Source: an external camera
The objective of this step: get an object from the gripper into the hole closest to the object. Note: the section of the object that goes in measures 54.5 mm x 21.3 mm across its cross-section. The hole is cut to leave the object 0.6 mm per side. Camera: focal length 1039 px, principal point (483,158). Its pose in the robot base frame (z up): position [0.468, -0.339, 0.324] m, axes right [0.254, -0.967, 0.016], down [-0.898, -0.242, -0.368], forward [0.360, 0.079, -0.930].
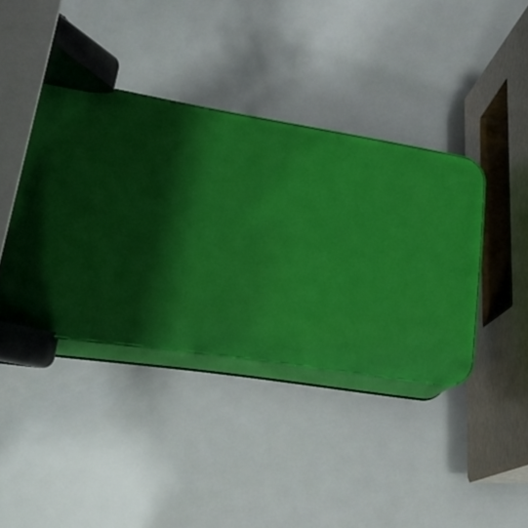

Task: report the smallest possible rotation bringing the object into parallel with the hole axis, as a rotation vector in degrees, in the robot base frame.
[-1, -2, 4]

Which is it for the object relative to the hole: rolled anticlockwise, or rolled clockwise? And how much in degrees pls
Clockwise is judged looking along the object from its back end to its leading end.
clockwise, 0.1°

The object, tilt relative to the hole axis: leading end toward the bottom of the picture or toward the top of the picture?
down

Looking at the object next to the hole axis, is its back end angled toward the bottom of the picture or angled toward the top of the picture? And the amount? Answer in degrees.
up, 4.7°

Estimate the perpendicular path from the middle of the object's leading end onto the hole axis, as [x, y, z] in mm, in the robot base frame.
[17.9, 3.0, 6.4]

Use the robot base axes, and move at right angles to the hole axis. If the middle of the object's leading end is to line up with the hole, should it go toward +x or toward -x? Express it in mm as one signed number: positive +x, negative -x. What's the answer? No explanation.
17.9

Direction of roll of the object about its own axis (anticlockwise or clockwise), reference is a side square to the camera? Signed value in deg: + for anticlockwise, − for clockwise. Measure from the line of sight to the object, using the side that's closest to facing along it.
17.1
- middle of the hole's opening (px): (494,202)
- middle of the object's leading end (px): (467,281)
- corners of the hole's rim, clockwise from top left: (507,77), (512,305), (482,328), (479,115)
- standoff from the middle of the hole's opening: 4.9 mm
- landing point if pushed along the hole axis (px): (487,283)
